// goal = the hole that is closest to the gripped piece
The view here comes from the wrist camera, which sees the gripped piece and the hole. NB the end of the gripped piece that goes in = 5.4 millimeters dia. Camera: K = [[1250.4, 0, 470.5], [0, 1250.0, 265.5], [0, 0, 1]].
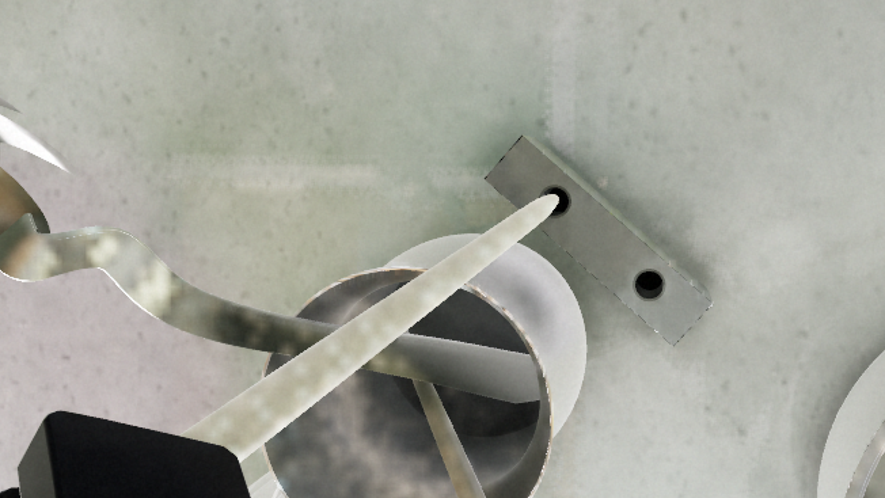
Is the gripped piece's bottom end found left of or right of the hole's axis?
Right

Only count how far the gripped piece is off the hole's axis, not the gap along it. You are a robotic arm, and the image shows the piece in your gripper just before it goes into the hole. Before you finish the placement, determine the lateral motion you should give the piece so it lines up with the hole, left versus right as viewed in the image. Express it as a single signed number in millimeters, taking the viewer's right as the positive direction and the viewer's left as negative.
-9 mm

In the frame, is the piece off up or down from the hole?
up

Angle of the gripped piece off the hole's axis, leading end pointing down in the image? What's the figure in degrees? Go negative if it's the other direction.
-7.4

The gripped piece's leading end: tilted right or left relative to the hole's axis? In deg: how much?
Right, 7.7°

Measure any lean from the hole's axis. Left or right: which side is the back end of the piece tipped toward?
Left

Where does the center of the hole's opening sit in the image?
[554, 201]

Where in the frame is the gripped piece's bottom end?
[554, 198]

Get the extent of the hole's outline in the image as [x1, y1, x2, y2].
[540, 187, 568, 215]

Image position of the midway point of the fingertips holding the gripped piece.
[107, 485]

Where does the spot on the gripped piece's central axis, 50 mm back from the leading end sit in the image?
[505, 234]

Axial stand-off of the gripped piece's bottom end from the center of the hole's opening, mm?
Can't tell exactly from nearly end-on: probably 100 to 144 mm. A look from the side would settle it.

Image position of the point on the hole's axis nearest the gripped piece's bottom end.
[520, 214]

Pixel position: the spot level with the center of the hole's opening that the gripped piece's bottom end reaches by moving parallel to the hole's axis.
[580, 189]

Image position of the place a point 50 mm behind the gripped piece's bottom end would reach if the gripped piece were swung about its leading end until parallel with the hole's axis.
[536, 205]
